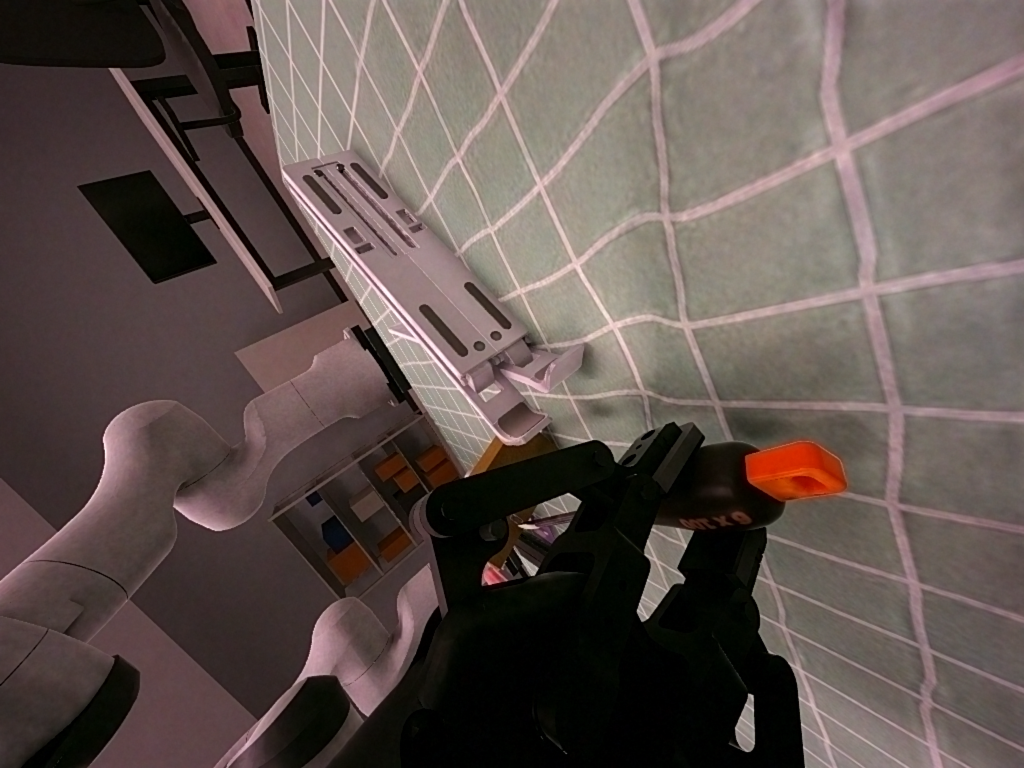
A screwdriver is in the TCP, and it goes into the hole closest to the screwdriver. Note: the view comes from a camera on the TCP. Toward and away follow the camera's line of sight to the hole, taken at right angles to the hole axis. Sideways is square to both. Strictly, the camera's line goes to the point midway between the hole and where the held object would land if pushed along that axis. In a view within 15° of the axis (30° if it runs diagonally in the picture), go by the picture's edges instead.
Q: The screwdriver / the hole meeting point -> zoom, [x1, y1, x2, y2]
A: [480, 470, 580, 570]
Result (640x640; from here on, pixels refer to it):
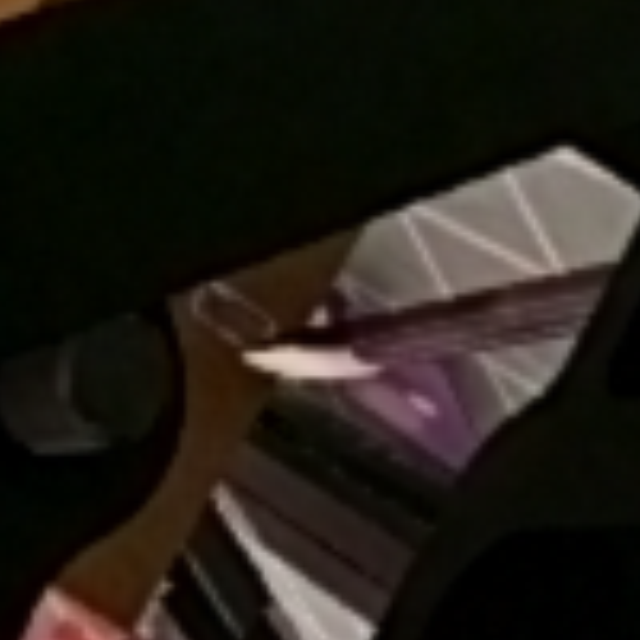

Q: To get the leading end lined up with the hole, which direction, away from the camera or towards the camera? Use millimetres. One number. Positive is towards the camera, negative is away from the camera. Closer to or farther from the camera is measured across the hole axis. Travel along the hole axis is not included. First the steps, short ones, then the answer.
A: Leading end at (266, 364), hole at (233, 316)
Gap along the axis ≈ 7.6 mm
Pushed straight in, it lands at (234, 344)
Its miss has a component of 13.7 px away from the camera
Scale that way ≈ 6.94 px/mm
Offset = 13.7 / 6.94 = 2.0 mm
Answer: 2.0

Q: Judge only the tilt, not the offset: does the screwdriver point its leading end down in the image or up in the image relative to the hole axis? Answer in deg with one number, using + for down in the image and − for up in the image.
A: 17

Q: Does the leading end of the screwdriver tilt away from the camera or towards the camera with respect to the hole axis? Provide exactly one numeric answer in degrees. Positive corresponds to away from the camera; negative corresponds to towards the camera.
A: 15

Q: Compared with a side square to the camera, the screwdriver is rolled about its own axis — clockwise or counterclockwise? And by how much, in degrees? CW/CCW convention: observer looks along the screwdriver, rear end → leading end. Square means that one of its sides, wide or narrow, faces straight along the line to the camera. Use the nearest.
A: clockwise, 28°

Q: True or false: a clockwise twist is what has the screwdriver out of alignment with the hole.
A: False

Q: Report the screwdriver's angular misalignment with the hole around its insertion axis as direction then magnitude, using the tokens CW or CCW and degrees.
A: CCW 10

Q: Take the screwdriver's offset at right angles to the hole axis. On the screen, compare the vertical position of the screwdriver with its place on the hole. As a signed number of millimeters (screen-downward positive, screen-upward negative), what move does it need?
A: -2.6 mm

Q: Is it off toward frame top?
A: No
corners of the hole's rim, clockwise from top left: (211, 279), (272, 323), (255, 353), (193, 309)
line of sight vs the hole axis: 35°
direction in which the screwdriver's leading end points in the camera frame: [-0.42, 0.42, 0.80]
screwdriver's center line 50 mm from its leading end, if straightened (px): (530, 531)
